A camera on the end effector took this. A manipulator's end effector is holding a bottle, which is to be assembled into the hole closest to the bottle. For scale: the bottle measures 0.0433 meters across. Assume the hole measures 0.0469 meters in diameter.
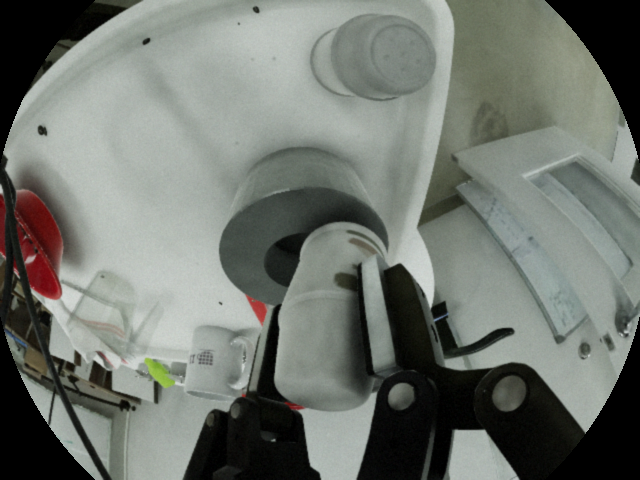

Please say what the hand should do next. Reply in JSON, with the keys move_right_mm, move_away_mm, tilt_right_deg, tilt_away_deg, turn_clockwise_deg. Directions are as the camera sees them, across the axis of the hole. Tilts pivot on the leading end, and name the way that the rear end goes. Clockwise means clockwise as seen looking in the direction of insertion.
{"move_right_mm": -20.2, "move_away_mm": 11.1, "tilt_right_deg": 14, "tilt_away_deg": 15, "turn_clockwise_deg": 0}
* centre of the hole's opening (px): (305, 264)
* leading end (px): (343, 261)
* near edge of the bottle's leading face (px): (342, 220)
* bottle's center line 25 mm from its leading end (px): (338, 295)
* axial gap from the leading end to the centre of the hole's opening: 1.22 cm
